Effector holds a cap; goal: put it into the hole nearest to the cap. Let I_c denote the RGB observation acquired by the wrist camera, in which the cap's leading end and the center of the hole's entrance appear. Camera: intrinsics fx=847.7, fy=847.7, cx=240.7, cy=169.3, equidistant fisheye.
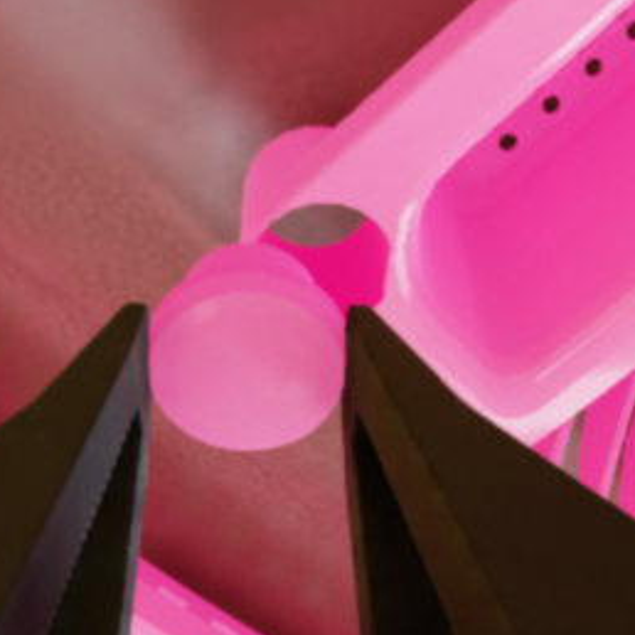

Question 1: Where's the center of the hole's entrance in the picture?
[322, 269]
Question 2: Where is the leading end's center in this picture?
[248, 304]
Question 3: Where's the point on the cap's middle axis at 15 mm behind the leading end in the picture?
[247, 356]
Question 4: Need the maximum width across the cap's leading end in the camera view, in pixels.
139
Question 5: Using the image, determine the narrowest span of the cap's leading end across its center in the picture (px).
119
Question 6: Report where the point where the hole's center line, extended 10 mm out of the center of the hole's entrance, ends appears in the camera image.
[326, 299]
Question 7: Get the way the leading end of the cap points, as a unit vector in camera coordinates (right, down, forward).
[0.02, -0.36, 0.93]
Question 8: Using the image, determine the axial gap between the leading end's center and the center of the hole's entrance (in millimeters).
6.9
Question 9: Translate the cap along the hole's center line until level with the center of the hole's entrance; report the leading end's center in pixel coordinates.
[249, 283]
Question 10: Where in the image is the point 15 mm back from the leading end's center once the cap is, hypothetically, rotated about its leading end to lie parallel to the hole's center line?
[246, 358]
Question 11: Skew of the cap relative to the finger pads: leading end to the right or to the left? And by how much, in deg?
1° right
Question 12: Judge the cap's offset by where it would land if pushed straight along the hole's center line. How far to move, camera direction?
2.3 mm toward the camera.
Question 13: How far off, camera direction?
2.3 mm too far from the camera.
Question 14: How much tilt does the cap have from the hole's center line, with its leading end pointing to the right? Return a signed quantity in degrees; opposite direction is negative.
-1
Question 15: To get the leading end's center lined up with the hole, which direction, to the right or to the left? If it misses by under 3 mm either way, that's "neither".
Right
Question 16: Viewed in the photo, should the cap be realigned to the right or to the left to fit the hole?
Right
